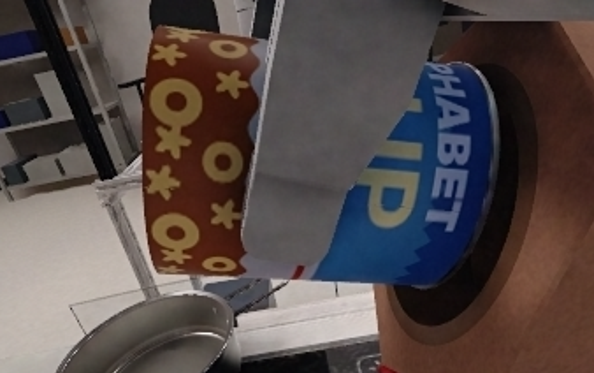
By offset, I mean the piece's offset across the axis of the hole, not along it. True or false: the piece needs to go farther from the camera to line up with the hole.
False

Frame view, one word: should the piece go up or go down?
down

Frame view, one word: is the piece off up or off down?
up

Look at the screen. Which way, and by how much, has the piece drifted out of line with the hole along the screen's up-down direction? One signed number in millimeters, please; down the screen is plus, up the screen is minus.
-8.3 mm

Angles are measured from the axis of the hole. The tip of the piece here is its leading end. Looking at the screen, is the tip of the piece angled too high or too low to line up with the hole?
Too high
